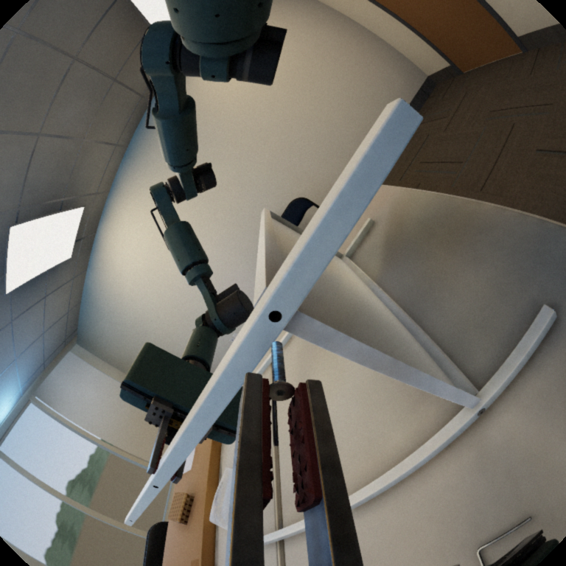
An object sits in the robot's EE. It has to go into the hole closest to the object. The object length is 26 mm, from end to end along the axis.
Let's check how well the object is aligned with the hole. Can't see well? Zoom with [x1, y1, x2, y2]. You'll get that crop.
[210, 300, 330, 420]
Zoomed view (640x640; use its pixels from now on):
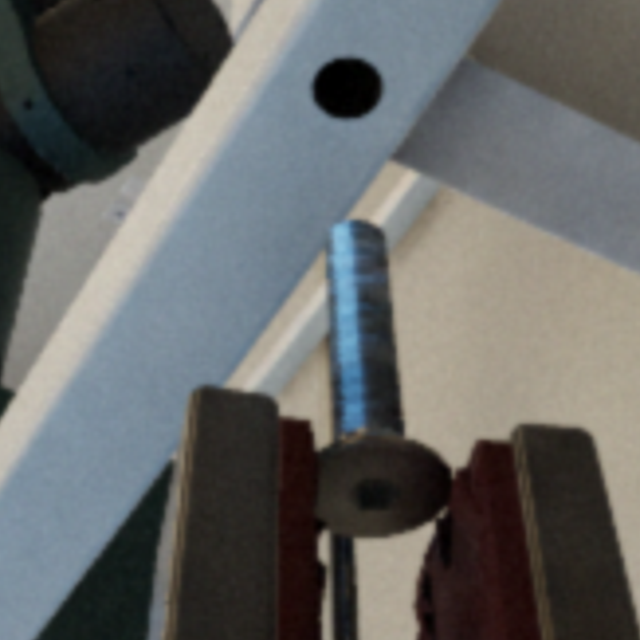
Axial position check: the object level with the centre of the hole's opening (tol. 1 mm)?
No
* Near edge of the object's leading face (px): [353, 214]
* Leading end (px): [355, 238]
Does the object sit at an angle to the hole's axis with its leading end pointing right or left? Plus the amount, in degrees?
Right, 1 degree
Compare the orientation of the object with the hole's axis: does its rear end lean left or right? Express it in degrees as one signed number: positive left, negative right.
1
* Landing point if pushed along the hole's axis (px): [344, 114]
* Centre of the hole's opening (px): [347, 88]
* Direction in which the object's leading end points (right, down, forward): [-0.06, -0.46, 0.89]
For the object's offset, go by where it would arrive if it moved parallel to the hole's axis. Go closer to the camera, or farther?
Closer.
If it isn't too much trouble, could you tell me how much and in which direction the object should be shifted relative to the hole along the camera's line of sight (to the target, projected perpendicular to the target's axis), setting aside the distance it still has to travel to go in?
3 mm toward the camera
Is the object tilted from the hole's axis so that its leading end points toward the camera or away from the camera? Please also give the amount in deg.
Toward, 6 degrees
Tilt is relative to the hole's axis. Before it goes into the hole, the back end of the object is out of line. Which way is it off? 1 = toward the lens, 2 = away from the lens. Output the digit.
2
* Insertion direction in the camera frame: [-0.07, -0.36, 0.93]
